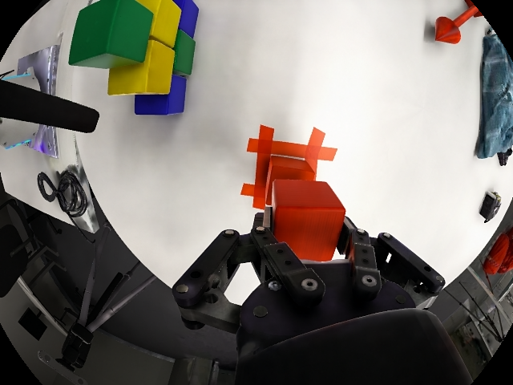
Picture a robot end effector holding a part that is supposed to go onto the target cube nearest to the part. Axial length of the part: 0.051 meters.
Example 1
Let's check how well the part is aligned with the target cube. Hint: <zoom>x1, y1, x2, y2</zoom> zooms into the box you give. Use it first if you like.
<zoom>240, 130, 360, 250</zoom>
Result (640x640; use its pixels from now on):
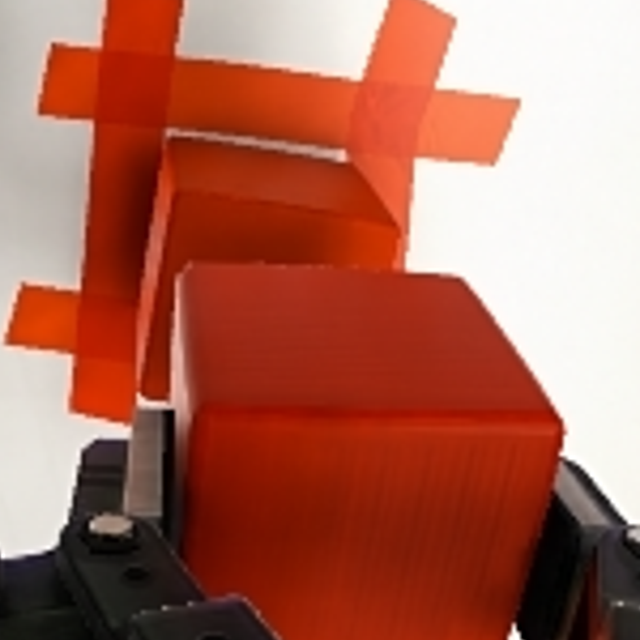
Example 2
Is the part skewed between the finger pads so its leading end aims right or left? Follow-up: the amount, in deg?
0°
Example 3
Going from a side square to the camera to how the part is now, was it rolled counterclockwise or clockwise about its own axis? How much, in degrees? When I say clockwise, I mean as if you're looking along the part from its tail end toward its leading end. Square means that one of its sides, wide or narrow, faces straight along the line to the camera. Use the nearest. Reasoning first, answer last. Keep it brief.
Across its leading end, its midline runs from (170,393) to (447,402)
Square to the camera, that would run from (176,435) to (447,359)
So it's rolled about 20° clockwise
=> clockwise, 20°
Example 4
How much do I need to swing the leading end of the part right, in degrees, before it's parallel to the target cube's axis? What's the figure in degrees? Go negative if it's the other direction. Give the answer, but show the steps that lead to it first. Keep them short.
Leading end at (312,398)
50 mm back along its center line: (358,576)
If it were straight, that would be at (360,573)
The difference has a component of 2.1 px left
At about 7.47 px/mm, that's 2.1 / 7.47 = 0.3 mm
Its tail end leans asin(0.3 / 50) = 0° that way
=> 0
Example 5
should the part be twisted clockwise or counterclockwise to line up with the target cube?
clockwise
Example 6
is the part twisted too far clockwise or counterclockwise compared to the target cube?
counterclockwise
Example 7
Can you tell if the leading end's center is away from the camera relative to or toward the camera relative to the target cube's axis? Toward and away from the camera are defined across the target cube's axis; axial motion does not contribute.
toward
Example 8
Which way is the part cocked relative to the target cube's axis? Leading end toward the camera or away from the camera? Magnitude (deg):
0°
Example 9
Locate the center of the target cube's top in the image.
(268,316)
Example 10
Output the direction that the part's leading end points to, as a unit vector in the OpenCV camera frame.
[0.06, -0.42, 0.91]
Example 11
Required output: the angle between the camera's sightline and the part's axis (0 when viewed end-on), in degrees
30°
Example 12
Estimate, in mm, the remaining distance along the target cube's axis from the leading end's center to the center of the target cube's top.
42.3 mm
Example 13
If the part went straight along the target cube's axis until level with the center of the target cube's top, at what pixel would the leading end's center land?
(284,303)
